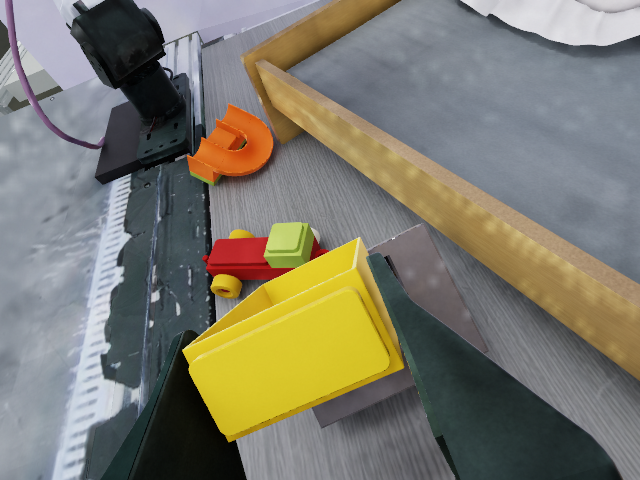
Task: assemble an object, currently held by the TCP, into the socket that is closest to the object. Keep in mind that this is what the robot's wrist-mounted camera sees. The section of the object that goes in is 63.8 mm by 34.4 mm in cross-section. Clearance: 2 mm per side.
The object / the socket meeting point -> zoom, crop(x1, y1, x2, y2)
crop(160, 100, 490, 430)
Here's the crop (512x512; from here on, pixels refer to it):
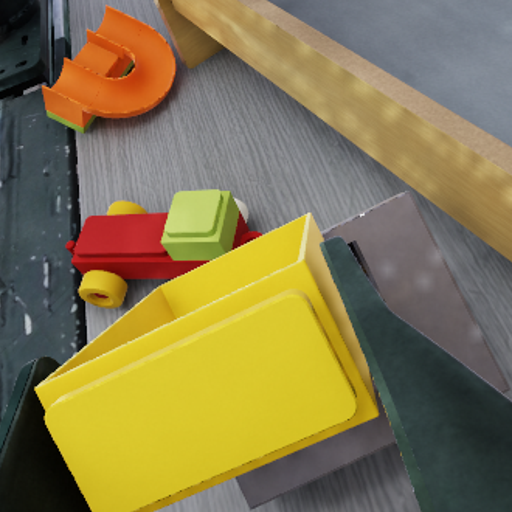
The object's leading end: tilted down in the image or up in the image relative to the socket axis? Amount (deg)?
6° up
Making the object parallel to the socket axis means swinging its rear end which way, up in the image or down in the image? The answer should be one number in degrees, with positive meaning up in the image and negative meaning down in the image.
6
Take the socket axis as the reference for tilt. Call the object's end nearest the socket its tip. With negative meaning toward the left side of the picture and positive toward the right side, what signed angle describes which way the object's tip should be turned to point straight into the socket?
-3°
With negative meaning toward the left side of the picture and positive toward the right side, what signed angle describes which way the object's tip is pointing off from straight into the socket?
+3°
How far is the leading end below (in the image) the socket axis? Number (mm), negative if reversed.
-13.3
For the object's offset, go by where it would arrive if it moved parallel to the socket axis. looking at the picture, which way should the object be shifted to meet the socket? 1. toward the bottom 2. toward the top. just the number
1
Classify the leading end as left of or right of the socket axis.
Left
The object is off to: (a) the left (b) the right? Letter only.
a
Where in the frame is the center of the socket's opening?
[298, 324]
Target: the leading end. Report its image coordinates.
[252, 292]
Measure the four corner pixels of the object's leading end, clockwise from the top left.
[156, 287], [310, 212], [353, 297], [198, 369]
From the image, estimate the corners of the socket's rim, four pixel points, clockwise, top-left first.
[197, 316], [355, 240], [400, 331], [241, 407]
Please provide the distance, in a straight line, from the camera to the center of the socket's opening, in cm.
22.5 cm
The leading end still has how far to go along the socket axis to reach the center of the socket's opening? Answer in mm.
Unclear when looking along the axis: roughly 3 to 27 mm. A side view would settle it.
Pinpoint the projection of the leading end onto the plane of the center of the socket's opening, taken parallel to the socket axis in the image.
[254, 288]
